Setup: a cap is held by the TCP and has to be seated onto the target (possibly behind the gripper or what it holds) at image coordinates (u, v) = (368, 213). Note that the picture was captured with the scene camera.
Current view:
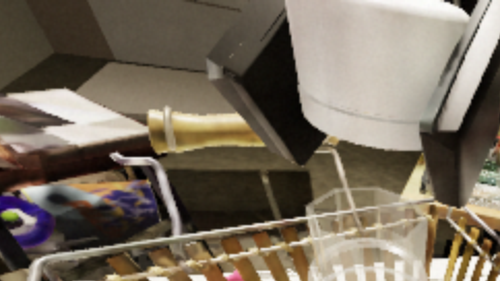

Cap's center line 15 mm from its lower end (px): (383, 25)
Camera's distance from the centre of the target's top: 8.2 cm
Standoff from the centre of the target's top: 19 mm
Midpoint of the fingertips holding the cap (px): (349, 157)
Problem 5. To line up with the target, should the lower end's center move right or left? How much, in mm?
Left, 4 mm
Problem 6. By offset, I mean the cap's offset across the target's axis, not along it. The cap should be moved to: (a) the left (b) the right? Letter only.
a
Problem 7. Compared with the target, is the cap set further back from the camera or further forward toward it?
Further back
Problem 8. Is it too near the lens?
No
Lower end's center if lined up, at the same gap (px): (364, 124)
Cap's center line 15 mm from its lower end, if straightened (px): (386, 26)
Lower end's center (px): (386, 118)
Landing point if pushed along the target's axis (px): (387, 202)
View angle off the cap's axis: 72°
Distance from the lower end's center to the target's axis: 7 mm
